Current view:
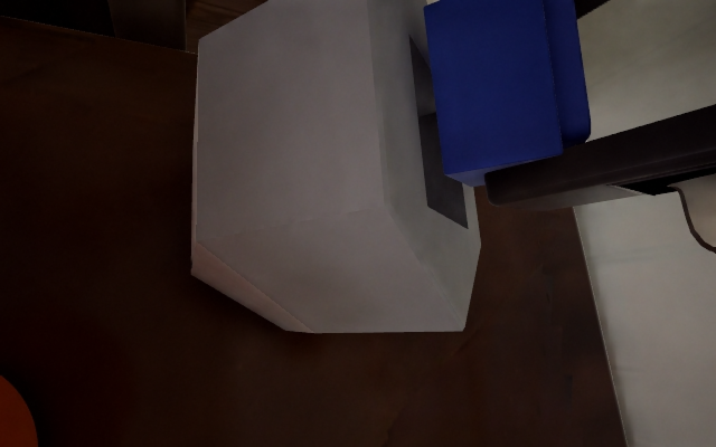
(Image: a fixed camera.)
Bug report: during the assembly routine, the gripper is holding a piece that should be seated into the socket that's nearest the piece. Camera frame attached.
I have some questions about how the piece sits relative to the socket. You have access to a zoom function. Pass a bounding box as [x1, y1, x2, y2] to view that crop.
[200, 0, 620, 420]
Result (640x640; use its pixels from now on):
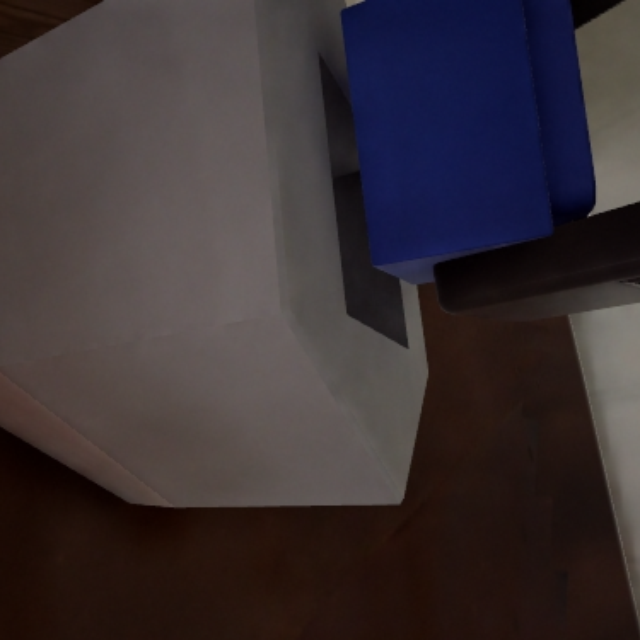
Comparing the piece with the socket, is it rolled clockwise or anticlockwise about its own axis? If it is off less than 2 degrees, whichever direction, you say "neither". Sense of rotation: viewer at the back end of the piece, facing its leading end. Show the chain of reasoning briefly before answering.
Across its leading end, its midline runs from (367, 65) to (394, 277)
Matched to the socket, that would run from (371, 73) to (391, 275)
So it's rolled about 9° anticlockwise
Final answer: anticlockwise
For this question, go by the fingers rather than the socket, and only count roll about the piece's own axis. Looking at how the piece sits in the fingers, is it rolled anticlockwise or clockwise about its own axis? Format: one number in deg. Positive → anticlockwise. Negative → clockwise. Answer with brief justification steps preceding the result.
Across its leading end, its midline runs from (367, 65) to (394, 277)
Square in the fingers, that would run from (370, 71) to (392, 276)
So it's rolled about 7° anticlockwise
Final answer: 7
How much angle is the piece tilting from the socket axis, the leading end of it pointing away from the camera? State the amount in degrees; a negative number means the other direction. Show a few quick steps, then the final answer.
If it were straight, the piece would be seen about 80° from end-on
It's seen about 81° from end-on
Its back end leans 81 - 80 = 1° further from the camera, so its leading end points nearer to the camera
Final answer: -1
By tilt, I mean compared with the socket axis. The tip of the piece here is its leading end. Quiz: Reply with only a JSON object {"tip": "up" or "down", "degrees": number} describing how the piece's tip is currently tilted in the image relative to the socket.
{"tip": "up", "degrees": 2}
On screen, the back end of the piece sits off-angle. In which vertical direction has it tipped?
Down
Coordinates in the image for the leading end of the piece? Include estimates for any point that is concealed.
(381, 170)
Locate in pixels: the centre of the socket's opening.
(370, 221)
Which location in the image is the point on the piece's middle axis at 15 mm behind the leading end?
(494, 142)
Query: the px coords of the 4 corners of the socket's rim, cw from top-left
(317, 49), (384, 163), (409, 349), (346, 314)
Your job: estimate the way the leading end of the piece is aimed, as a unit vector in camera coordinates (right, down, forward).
[-0.90, 0.12, 0.43]
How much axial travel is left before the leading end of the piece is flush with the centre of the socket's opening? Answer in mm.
2.8 mm
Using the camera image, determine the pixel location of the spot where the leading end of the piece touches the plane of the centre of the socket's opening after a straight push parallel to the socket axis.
(362, 176)
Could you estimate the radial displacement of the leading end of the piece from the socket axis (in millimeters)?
6.9
